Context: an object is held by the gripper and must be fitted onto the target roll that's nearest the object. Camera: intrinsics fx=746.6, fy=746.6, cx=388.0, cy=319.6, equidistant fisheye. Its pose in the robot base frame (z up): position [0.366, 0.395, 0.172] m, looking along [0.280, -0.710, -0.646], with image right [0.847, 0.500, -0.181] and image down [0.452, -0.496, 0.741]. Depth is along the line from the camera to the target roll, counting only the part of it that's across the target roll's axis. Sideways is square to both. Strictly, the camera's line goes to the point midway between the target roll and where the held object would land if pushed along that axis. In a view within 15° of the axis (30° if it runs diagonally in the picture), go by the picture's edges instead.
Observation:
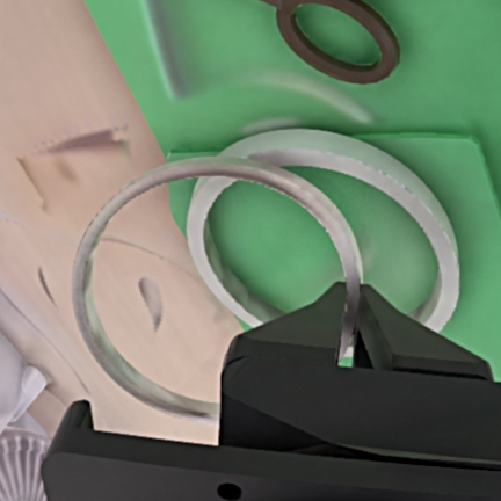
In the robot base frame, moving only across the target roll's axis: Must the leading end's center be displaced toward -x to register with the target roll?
No
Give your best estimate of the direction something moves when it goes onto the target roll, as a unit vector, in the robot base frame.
[0.00, 0.00, -1.00]
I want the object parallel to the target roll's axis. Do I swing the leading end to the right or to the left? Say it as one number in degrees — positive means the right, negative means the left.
1
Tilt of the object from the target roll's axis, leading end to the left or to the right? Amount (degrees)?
Left, 1°
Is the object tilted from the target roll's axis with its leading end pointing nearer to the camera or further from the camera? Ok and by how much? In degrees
Further, 26°
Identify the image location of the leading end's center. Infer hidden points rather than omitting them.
x=216, y=289
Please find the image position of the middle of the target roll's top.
x=320, y=267
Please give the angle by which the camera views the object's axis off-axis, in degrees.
25°
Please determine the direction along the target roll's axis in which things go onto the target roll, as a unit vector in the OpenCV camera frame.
[0.18, -0.74, 0.65]
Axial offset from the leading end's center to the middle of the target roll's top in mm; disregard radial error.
18.3 mm
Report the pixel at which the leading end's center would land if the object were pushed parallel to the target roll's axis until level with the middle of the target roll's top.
x=236, y=246
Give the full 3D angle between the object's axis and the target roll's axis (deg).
26°
